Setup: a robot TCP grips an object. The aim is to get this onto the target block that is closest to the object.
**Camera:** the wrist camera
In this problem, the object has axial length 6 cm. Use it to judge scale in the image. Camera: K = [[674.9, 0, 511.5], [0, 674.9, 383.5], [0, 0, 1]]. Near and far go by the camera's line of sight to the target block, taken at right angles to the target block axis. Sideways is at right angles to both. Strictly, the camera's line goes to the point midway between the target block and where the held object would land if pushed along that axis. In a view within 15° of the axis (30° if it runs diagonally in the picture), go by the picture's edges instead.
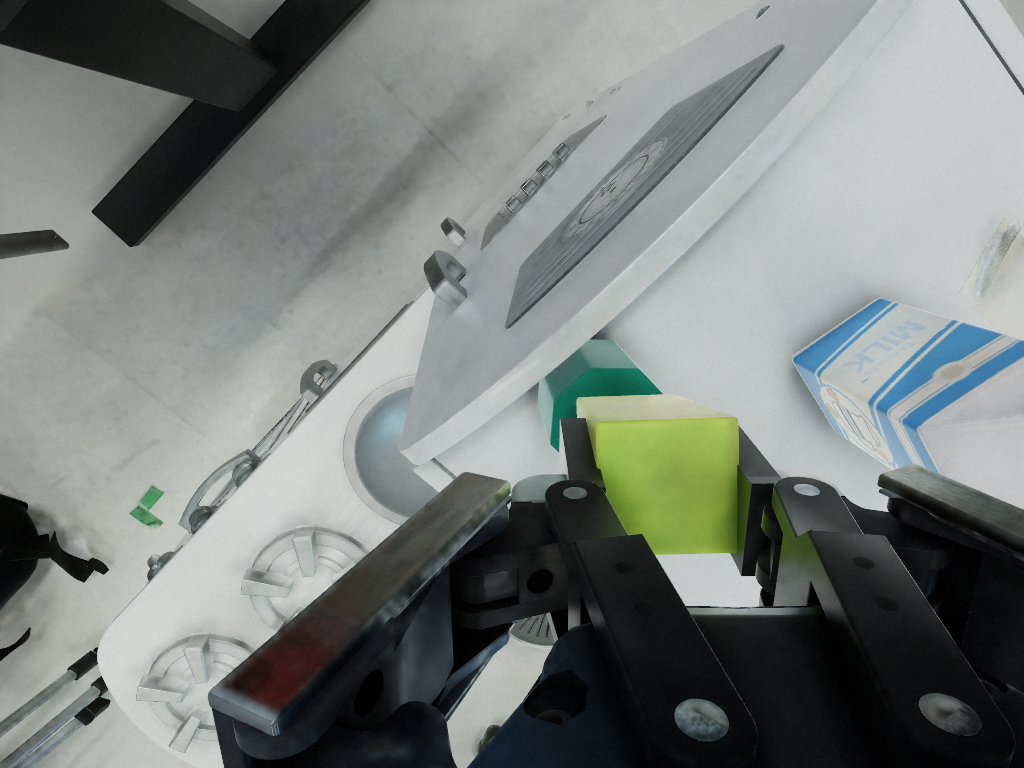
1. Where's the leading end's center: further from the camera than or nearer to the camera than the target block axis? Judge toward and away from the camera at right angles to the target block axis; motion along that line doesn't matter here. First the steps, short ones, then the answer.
Leading end at (627,443), target block at (610,424)
Gap along the axis ≈ 15.9 mm
Pushed straight on, it lands at (615,424)
Its miss has a component of 2.6 px further from the camera
Scale that way ≈ 2.87 px/mm
Offset = 2.6 / 2.87 = 0.9 mm
Answer: Further

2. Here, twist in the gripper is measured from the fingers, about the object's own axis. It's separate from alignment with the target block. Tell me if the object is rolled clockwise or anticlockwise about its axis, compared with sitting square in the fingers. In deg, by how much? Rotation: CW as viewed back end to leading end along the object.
Anticlockwise, 1°

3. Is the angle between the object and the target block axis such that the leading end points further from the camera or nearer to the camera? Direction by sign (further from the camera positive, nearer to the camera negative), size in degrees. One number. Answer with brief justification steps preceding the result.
Leading end at (627,443)
50 mm back along its center line: (659,477)
If it were straight, that would be at (678,527)
The difference has a component of 48.2 px nearer to the camera
At about 3.89 px/mm, that's 48.2 / 3.89 = 12.4 mm
Its back end leans asin(12.4 / 50) = 14° that way, so its leading end points further from the camera
Answer: 14
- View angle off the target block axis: 24°
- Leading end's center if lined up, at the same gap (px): (621,443)
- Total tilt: 15°
